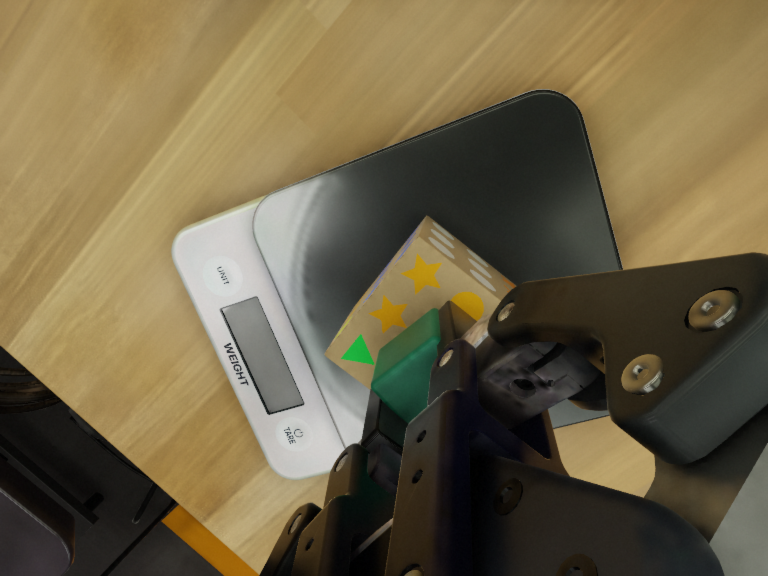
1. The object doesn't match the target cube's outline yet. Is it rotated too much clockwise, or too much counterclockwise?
It's rotated too much clockwise.

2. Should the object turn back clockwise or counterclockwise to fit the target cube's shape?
counterclockwise

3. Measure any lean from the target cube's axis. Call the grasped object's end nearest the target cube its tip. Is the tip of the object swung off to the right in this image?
No.

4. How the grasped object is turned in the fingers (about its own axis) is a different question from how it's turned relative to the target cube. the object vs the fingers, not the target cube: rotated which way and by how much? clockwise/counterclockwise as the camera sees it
clockwise, 9°

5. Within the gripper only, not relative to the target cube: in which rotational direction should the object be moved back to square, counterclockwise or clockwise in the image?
Counterclockwise

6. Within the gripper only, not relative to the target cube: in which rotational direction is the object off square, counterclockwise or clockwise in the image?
Clockwise
